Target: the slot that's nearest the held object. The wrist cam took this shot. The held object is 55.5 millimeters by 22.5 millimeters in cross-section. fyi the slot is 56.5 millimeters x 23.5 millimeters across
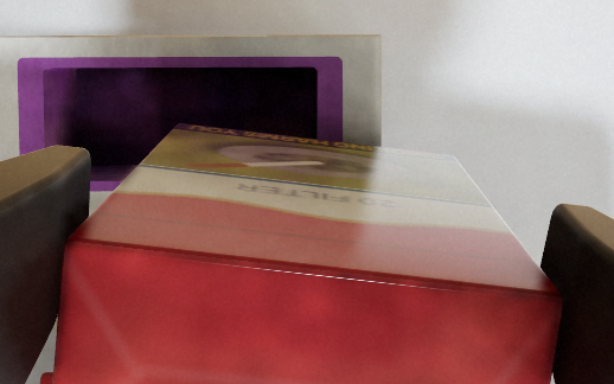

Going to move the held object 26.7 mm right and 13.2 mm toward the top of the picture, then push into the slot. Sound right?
Not yet. That move goes the wrong way. Tilt the held object's back end 4° toward the top of the picture, pivoting on its leading end. Twist it 7° counterclockwise, as seen from its back end. Move the held object 26.7 mm left and 13.2 mm toward the top of the picture. Then slide it straight in.
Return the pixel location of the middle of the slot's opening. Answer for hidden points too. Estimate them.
[181, 124]
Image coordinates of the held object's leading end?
[310, 193]
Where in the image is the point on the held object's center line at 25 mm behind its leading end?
[308, 224]
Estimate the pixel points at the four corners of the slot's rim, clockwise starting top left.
[42, 68], [317, 67], [317, 179], [45, 181]
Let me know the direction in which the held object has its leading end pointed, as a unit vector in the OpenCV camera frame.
[-0.01, -0.15, 0.99]
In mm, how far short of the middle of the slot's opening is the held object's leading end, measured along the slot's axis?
Can't tell exactly when looking along the axis: roughly 6 to 27 mm. A look from the side would settle it.
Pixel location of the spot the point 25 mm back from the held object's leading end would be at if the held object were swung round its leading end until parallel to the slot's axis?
[309, 213]
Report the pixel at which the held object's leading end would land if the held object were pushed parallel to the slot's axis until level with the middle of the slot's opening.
[310, 187]
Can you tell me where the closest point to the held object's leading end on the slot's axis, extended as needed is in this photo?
[175, 127]
